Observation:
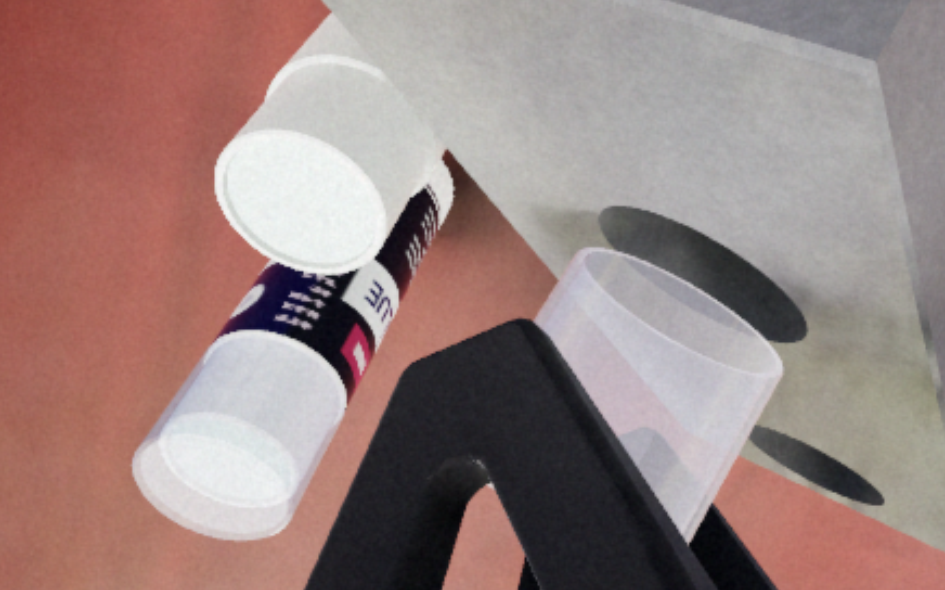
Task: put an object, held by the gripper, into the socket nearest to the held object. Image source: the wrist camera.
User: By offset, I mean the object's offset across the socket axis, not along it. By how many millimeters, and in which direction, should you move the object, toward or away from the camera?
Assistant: 1.6 mm away from the camera

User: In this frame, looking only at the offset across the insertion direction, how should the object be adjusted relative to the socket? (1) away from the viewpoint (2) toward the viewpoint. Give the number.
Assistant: 1

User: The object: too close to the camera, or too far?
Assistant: Too close
